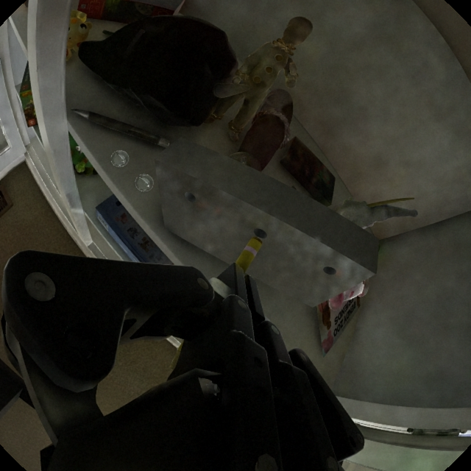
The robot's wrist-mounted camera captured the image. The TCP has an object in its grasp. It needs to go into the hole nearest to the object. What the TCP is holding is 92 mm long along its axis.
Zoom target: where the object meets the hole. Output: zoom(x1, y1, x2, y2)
zoom(220, 210, 320, 310)
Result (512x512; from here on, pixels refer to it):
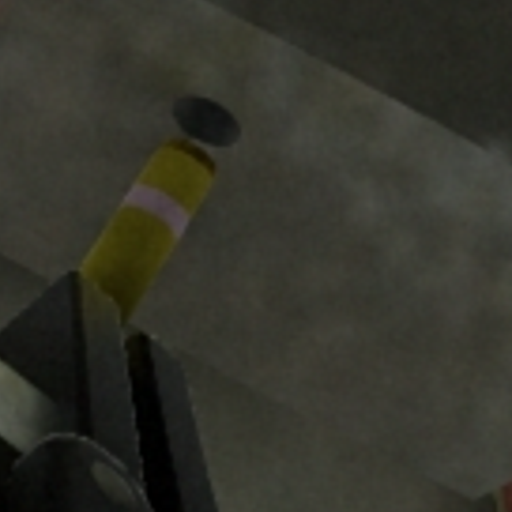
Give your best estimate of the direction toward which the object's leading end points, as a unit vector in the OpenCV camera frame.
[0.51, -0.73, 0.45]
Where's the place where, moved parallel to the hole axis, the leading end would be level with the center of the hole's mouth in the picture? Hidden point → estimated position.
(208, 123)
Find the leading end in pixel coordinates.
(190, 156)
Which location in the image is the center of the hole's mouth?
(205, 121)
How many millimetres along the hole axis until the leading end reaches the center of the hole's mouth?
5.7 mm
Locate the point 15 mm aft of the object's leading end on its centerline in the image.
(131, 250)
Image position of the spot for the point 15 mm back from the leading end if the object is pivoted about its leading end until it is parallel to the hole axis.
(140, 250)
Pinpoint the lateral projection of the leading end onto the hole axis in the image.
(188, 154)
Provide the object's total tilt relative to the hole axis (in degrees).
6°
